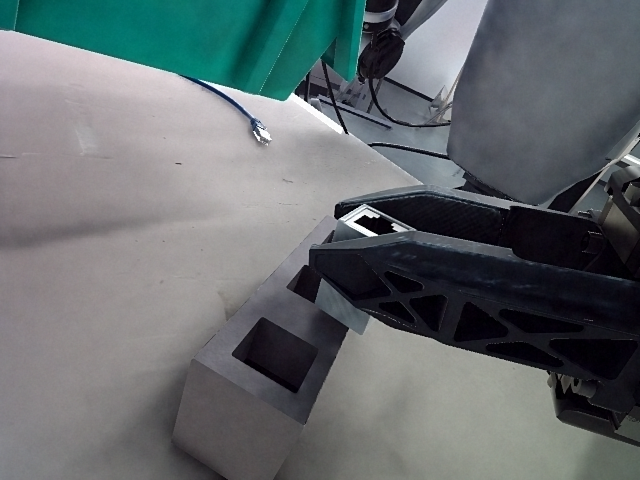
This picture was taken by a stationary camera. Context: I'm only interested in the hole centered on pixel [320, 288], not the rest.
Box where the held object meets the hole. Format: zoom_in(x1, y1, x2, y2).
zoom_in(200, 170, 460, 430)
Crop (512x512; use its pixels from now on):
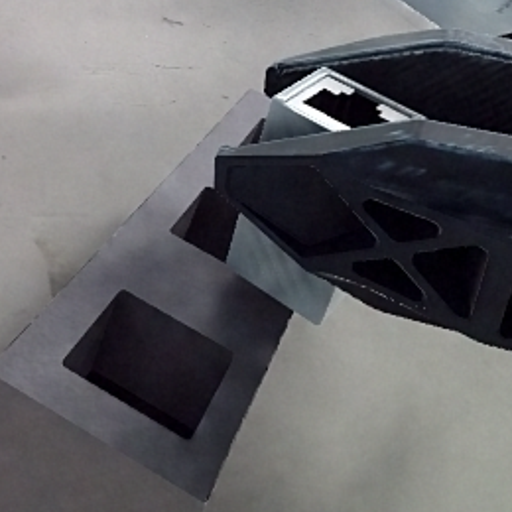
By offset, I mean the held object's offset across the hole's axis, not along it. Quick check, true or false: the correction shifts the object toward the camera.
False
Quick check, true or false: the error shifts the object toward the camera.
True
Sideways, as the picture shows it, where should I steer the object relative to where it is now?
Further left
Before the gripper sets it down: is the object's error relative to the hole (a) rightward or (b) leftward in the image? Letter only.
a
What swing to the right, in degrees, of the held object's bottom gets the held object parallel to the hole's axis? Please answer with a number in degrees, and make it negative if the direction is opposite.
-7
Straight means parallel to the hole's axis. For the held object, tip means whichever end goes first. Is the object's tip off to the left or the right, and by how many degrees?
The right, 7°
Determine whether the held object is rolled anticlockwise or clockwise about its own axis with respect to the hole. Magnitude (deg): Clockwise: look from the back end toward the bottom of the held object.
13° clockwise
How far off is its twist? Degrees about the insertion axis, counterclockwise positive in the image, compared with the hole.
-13
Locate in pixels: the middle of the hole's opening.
(236, 233)
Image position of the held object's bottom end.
(293, 272)
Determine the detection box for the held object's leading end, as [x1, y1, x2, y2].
[222, 223, 361, 329]
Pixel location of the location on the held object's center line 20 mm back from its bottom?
(325, 184)
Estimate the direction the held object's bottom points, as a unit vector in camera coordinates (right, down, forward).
[-0.21, 0.81, 0.54]
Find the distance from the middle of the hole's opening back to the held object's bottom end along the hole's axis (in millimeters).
4
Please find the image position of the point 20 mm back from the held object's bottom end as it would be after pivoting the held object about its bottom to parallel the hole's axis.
(340, 187)
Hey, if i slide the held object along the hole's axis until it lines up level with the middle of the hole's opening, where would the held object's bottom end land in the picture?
(285, 288)
